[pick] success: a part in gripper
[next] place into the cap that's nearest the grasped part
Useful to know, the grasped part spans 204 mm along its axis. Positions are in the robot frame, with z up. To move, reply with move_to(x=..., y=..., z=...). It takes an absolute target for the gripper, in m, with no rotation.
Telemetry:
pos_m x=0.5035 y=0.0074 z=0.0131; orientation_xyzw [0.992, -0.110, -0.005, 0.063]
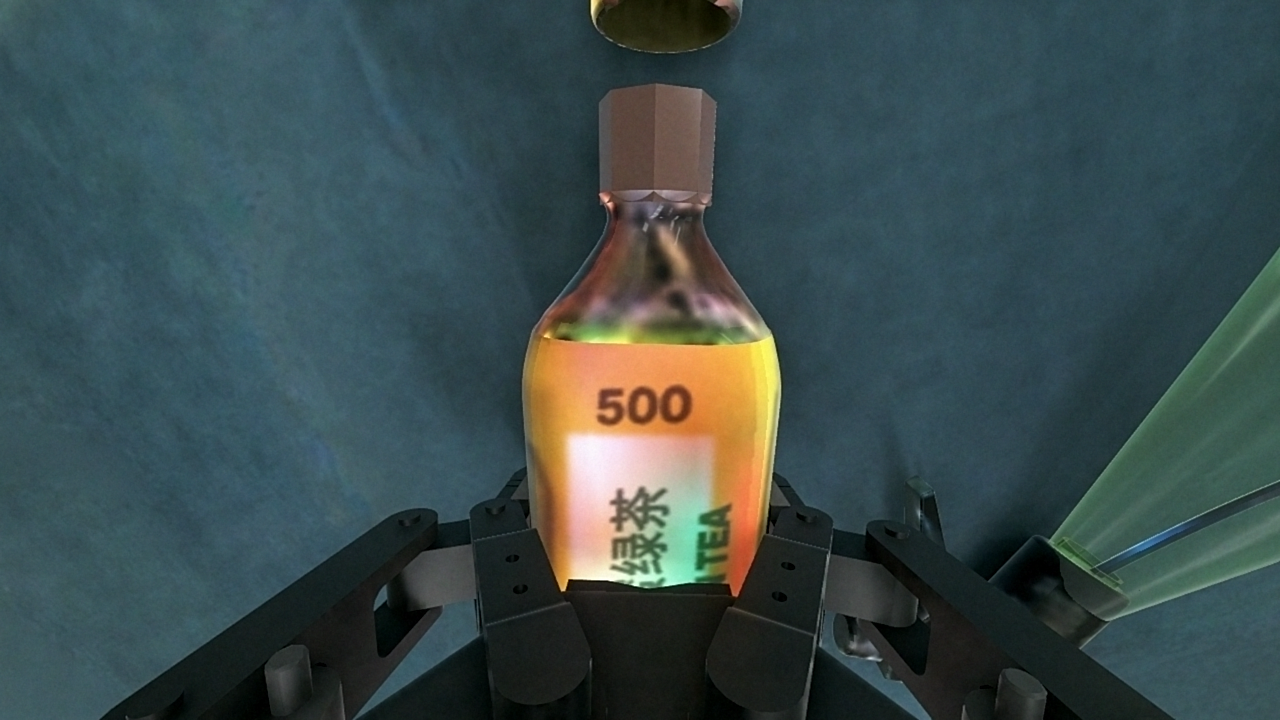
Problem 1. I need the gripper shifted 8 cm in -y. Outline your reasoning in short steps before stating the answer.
Now at x=0.5035 y=0.0074 z=0.0131
Move by x=0.0000 y=-0.0800 z=0.0000
x: 0.5035 + 0.0000 = 0.5035
y: 0.0074 - 0.0800 = -0.0726
z: 0.0131 + 0.0000 = 0.0131
Answer: move_to(x=0.5035, y=-0.0726, z=0.0131)

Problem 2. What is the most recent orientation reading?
[0.992, -0.110, -0.005, 0.063]
